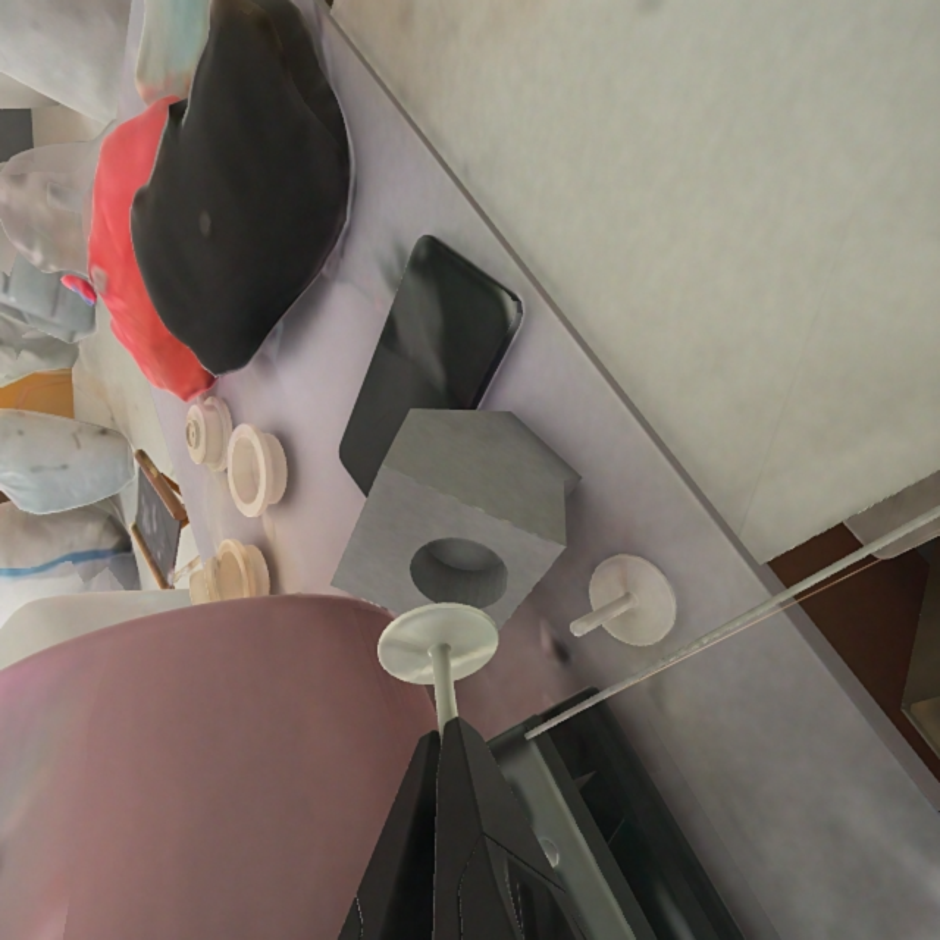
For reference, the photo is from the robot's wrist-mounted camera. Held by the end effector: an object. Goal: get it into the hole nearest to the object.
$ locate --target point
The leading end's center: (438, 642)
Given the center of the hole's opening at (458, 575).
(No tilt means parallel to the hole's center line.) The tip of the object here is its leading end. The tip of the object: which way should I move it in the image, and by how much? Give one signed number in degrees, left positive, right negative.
-16°
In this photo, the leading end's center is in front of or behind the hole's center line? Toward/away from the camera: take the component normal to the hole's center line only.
in front
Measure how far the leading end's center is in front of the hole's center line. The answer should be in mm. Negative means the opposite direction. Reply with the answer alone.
7.0
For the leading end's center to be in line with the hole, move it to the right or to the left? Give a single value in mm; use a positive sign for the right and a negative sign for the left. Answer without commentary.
1.9
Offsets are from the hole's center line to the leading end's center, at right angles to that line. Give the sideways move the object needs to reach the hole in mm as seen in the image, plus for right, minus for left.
+1.9 mm
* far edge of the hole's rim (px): (451, 608)
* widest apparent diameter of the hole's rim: 100 px
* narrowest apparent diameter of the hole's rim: 70 px
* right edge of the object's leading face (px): (496, 641)
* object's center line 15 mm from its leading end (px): (444, 689)
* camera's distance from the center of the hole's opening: 18.1 cm
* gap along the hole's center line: 34.1 mm
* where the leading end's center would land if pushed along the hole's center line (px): (456, 560)
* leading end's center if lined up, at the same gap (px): (441, 658)
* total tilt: 17°
